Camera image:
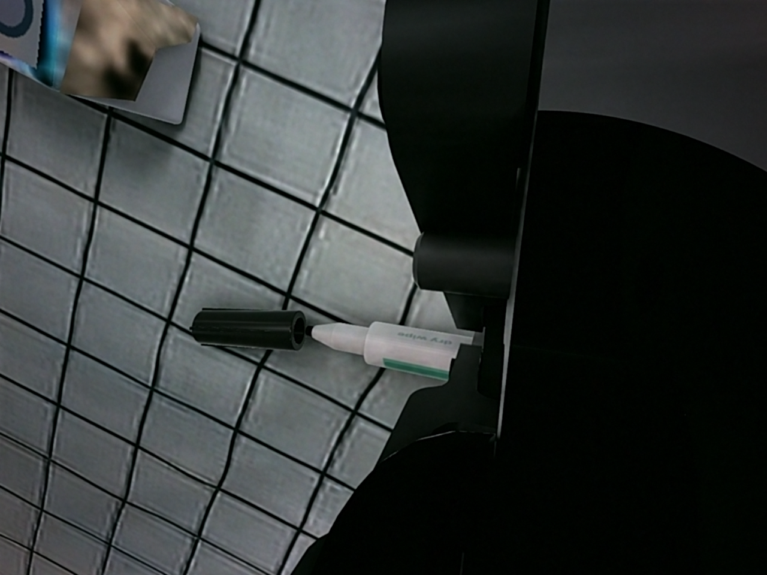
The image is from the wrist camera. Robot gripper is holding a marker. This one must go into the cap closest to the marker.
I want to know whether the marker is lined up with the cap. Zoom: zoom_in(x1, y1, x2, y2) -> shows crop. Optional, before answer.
zoom_in(290, 270, 390, 370)
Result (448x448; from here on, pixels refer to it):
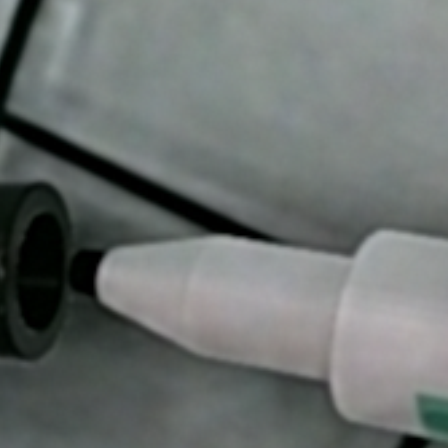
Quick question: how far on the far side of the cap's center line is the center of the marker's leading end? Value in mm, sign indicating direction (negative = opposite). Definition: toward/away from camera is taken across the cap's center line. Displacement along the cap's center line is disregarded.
-0.1
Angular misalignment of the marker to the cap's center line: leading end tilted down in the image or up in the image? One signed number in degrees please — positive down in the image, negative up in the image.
-7
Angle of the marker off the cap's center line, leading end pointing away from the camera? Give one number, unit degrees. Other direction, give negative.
11
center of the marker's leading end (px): x=80, y=270
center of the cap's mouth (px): x=41, y=271
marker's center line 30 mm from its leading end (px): x=399, y=330
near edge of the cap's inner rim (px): x=17, y=270
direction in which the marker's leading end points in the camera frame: [-0.93, -0.12, 0.36]
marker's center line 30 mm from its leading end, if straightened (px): x=421, y=284
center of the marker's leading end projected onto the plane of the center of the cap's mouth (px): x=41, y=268
